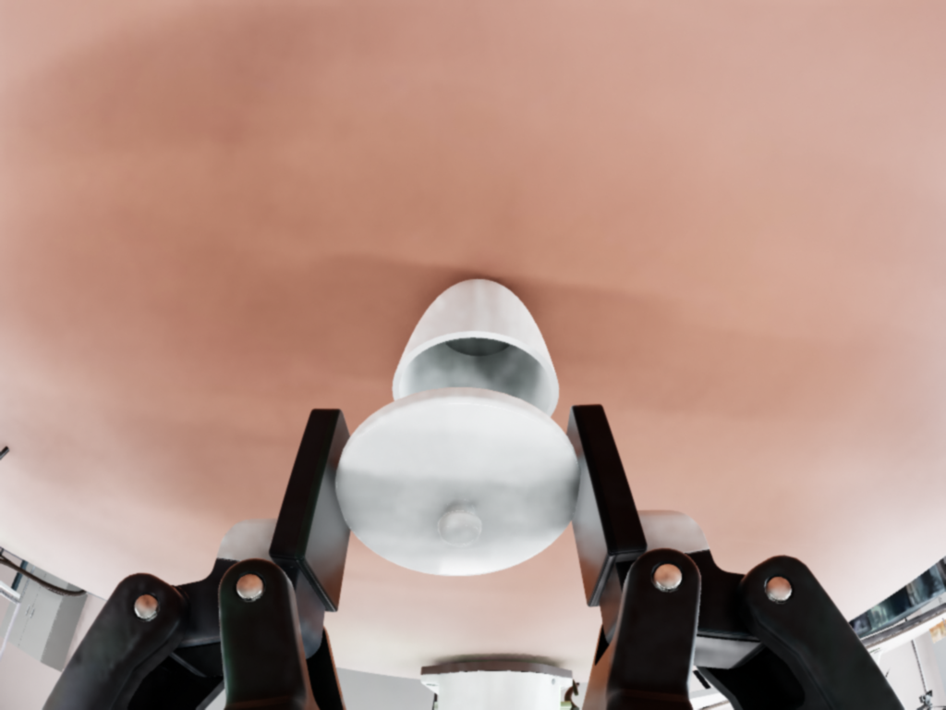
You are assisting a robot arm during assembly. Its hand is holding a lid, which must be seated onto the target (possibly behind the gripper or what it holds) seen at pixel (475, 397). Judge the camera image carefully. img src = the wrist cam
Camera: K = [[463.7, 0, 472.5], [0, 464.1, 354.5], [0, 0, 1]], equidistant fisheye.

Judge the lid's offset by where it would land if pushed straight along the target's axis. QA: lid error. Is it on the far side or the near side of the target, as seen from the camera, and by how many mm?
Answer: Near side, 2.2 mm

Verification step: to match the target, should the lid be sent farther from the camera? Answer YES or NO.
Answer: YES

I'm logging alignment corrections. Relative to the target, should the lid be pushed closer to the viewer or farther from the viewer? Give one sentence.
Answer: It should be pushed farther from the viewer.

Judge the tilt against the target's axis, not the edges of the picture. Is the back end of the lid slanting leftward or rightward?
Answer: It slants rightward.

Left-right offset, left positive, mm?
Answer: 2.9 mm

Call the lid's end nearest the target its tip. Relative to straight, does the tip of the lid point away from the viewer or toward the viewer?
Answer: away

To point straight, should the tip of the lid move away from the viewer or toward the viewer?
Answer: toward
